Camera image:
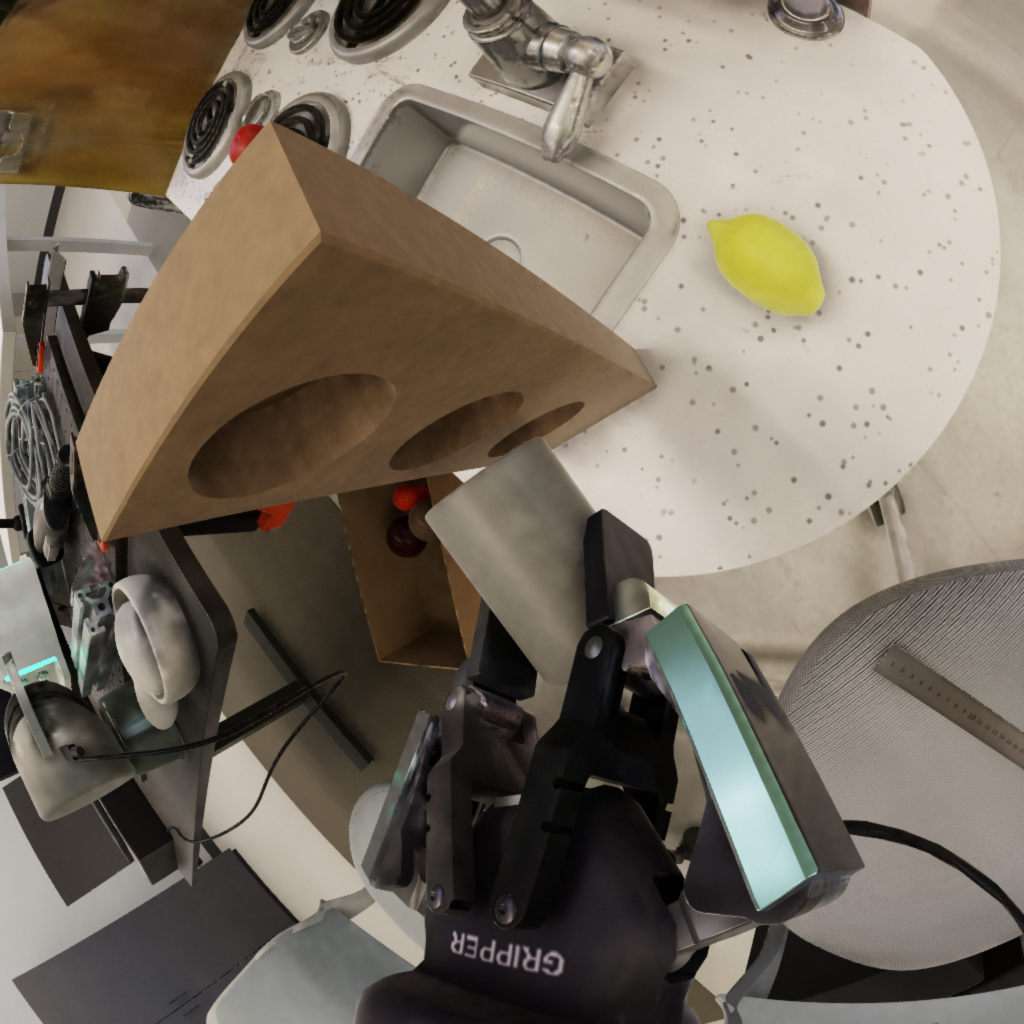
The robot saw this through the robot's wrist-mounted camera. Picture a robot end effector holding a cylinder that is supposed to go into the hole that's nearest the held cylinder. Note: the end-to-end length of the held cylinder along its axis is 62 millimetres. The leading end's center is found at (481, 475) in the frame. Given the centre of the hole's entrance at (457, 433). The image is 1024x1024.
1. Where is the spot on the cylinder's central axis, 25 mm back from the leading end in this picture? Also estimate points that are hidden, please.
(530, 544)
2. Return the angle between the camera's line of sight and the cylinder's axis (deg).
85
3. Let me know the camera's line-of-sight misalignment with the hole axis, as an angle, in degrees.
76
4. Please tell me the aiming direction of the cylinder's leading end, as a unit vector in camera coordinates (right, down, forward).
[-0.58, -0.81, -0.01]
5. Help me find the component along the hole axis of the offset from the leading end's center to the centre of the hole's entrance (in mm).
13.6
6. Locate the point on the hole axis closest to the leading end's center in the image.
(479, 473)
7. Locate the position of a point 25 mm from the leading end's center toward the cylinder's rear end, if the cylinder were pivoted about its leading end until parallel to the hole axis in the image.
(521, 550)
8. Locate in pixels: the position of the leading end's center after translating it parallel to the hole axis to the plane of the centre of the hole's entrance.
(461, 436)
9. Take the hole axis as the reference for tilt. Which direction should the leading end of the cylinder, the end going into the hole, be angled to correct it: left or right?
right
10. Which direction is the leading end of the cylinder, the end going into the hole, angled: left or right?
left
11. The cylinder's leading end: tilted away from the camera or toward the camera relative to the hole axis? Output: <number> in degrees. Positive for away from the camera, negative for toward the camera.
-4
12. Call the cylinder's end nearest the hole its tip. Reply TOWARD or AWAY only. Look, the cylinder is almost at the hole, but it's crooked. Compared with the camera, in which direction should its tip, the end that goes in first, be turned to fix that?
AWAY
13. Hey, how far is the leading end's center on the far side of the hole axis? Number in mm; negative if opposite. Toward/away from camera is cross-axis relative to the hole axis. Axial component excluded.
6.0
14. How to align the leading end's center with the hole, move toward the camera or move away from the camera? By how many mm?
6.0 mm toward
